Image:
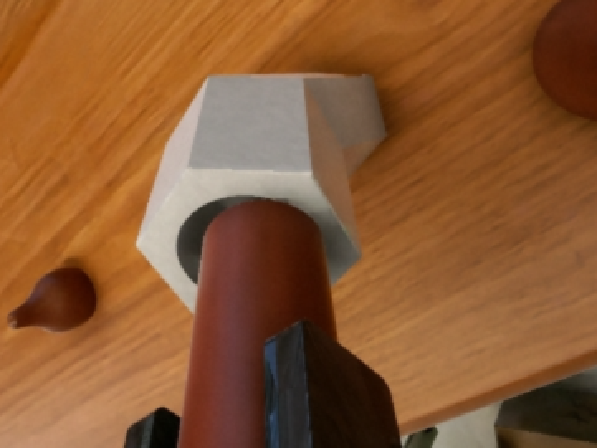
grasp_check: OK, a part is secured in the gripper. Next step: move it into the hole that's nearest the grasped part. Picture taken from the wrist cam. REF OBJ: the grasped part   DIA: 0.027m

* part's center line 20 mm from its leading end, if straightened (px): [261, 318]
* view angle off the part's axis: 42°
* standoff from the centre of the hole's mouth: 0.8 mm
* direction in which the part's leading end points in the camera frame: [0.05, -0.51, 0.86]
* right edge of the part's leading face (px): [324, 249]
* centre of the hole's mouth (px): [247, 252]
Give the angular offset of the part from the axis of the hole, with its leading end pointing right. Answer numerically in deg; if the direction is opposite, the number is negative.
-1
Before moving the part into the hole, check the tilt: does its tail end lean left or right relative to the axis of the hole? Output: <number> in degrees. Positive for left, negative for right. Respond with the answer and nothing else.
-1
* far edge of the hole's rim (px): [245, 302]
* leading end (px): [263, 246]
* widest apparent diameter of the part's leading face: 121 px
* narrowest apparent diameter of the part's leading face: 90 px
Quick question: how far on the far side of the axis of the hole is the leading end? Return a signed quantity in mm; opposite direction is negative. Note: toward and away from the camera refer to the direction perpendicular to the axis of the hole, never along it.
-2.8
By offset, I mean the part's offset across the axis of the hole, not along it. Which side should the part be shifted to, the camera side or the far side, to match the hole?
The far side, 2.8 mm.
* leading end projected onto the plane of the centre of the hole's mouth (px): [263, 244]
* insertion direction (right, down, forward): [0.07, -0.51, 0.85]
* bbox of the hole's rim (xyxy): [176, 195, 319, 302]
